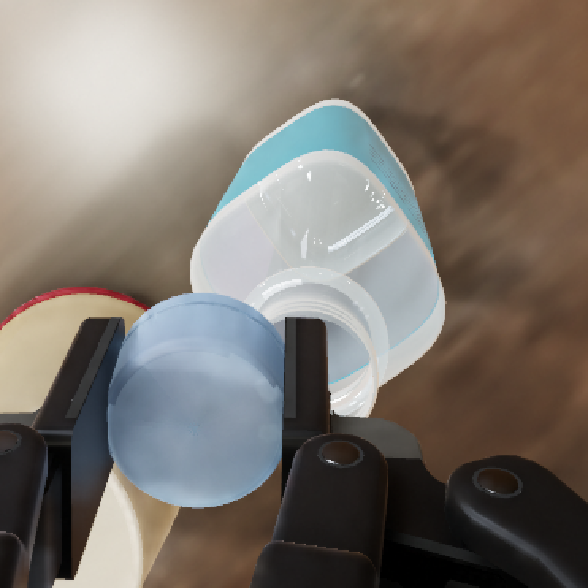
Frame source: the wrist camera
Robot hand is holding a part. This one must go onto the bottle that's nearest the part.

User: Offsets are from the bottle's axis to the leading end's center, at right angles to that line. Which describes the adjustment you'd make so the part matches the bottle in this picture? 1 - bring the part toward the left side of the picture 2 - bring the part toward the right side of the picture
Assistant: 2

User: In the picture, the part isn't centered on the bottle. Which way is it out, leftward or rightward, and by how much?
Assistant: Leftward, 18.5 mm

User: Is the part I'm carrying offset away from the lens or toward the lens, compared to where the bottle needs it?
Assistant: It's offset toward the lens.

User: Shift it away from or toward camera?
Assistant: Away

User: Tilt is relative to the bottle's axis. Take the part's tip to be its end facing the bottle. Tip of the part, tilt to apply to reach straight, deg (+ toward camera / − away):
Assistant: -6.3°

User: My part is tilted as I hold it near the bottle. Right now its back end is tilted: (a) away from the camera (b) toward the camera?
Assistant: a

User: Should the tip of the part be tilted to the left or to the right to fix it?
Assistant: The tip should be tilted to the right.
